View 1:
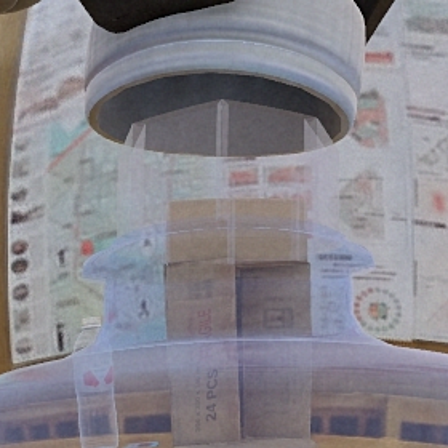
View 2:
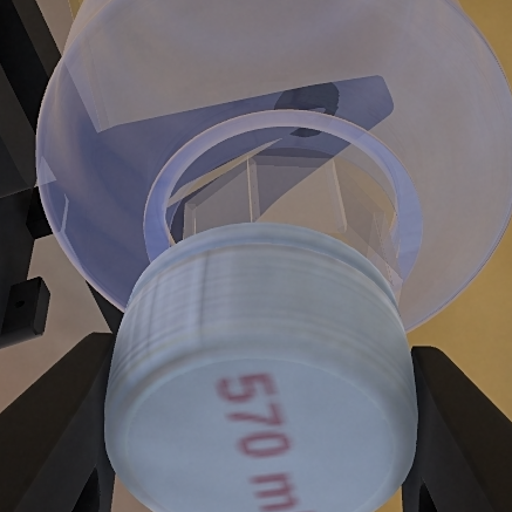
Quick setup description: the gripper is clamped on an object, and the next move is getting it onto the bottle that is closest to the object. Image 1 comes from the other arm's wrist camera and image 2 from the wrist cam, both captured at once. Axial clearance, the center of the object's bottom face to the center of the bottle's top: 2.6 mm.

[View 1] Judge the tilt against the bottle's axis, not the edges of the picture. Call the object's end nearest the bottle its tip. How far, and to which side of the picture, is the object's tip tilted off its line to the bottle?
4° to the left

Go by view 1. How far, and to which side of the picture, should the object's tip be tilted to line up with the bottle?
4° to the right

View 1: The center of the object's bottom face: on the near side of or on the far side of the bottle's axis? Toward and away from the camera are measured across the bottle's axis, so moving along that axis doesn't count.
Near side

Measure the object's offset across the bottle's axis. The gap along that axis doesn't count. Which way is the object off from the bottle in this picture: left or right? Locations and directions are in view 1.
left

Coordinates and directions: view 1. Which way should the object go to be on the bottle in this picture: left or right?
right

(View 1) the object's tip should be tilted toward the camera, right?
yes

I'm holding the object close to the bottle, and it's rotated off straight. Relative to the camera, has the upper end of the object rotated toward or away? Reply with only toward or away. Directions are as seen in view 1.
toward
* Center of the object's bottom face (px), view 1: [218, 122]
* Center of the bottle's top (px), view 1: [227, 147]
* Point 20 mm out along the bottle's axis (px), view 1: [229, 38]
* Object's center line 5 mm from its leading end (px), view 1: [221, 90]
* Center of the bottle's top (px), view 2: [289, 312]
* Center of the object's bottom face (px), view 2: [262, 326]
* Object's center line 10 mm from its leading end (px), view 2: [261, 390]
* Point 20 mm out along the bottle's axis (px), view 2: [301, 432]
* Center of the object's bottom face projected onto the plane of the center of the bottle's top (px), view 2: [261, 313]
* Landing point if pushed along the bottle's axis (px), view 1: [218, 138]

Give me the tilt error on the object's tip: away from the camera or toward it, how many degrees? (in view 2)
Toward the camera, 5°

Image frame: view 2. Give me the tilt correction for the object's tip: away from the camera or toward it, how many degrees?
Away from the camera, 5°
